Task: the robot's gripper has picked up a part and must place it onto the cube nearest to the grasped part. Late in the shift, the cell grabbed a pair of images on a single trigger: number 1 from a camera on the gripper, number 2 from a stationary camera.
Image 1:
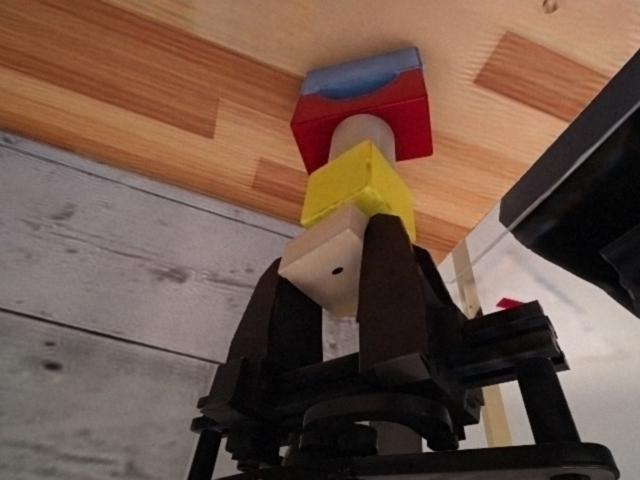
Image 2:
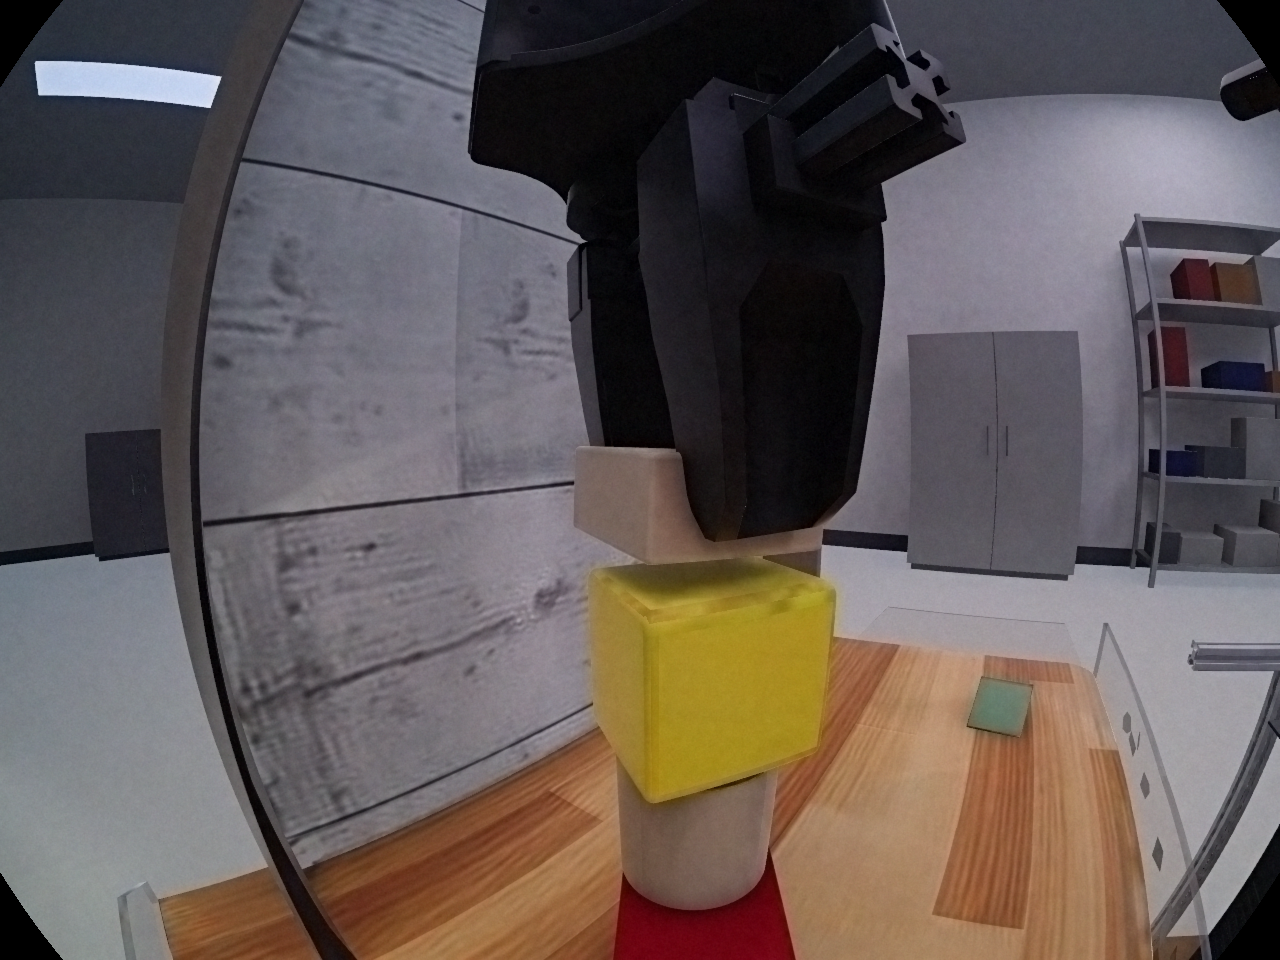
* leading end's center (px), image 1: [346, 249]
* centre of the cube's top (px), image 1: [357, 234]
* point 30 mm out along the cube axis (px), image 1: [354, 308]
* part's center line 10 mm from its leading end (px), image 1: [343, 271]
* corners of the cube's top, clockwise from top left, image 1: [298, 224], [368, 186], [416, 244], [349, 272]
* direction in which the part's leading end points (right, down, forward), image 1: [0.13, -0.67, 0.73]
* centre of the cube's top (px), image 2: [705, 573]
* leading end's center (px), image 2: [690, 540]
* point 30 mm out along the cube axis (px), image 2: [703, 372]
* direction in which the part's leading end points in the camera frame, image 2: [-0.04, 1.00, 0.06]
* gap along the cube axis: 4.4 mm
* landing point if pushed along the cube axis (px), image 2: [690, 567]
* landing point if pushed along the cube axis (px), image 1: [346, 240]
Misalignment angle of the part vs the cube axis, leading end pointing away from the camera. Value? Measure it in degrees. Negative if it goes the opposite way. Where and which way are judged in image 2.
-1
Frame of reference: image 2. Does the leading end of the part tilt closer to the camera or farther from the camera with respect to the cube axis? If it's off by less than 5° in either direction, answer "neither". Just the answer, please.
neither
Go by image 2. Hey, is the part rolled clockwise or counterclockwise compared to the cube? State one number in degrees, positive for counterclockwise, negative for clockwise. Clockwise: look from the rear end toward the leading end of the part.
5
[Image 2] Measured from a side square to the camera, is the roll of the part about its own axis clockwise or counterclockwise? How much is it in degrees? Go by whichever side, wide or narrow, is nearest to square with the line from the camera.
counterclockwise, 31°
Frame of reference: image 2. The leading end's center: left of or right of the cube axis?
left
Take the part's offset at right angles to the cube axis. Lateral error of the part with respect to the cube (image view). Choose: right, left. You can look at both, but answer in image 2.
Left
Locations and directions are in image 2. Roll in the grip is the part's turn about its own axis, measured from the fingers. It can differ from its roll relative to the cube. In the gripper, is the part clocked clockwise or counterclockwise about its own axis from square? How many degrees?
counterclockwise, 6°
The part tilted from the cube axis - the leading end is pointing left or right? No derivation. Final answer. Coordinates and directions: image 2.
left
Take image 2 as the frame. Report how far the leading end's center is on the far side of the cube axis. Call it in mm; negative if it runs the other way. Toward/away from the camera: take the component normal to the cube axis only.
4.1
